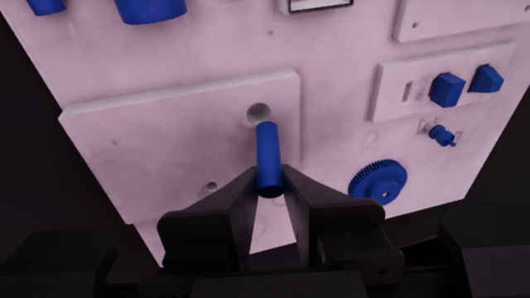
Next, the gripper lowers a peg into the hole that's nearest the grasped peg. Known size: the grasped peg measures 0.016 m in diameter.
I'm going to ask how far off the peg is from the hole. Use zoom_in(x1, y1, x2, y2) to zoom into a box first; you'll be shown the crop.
zoom_in(190, 70, 330, 210)
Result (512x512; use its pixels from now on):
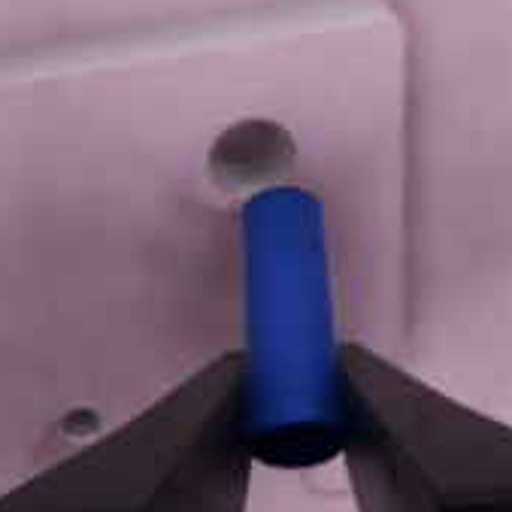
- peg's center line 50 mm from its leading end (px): [296, 446]
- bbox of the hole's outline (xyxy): [207, 119, 295, 198]
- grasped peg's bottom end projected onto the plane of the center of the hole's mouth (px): [273, 194]

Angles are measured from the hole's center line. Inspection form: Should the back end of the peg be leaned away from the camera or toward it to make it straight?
The back end should be leaned 11° toward the camera.

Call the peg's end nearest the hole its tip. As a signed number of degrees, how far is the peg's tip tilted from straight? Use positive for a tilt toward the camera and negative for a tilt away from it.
+11°
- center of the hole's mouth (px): [252, 159]

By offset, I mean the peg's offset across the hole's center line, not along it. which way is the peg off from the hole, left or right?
right

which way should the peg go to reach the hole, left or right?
left
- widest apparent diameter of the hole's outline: 90 px
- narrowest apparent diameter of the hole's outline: 76 px
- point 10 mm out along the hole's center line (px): [263, 187]

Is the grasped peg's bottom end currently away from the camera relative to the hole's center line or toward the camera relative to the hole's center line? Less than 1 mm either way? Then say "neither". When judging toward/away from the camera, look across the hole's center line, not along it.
away
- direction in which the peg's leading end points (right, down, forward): [-0.04, -0.80, 0.61]
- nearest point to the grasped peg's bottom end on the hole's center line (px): [260, 179]

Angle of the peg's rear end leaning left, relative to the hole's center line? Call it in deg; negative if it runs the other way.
15
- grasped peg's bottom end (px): [282, 213]
